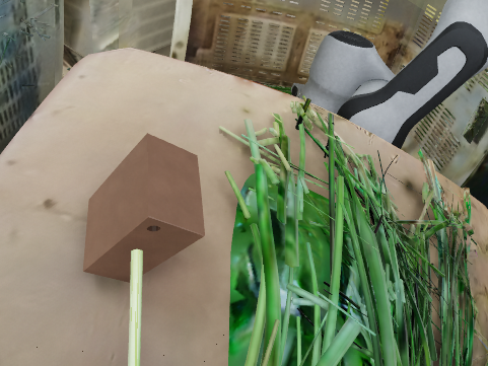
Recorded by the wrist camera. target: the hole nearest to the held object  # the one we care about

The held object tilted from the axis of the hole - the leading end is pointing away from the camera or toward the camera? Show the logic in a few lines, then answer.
If it were straight, the held object would be seen about 63° from end-on
It's seen about 70° from end-on
Its tail end leans 70 - 63 = 7° away from the camera, so its leading end points toward the camera
=> Toward
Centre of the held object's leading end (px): (137, 249)
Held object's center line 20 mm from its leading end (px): (136, 296)
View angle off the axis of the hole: 60°

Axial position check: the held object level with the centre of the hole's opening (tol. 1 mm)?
No
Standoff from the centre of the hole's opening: 10.0 mm
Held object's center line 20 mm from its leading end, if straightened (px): (136, 294)
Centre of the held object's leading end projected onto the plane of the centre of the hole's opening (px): (137, 227)
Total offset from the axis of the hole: 7.0 mm
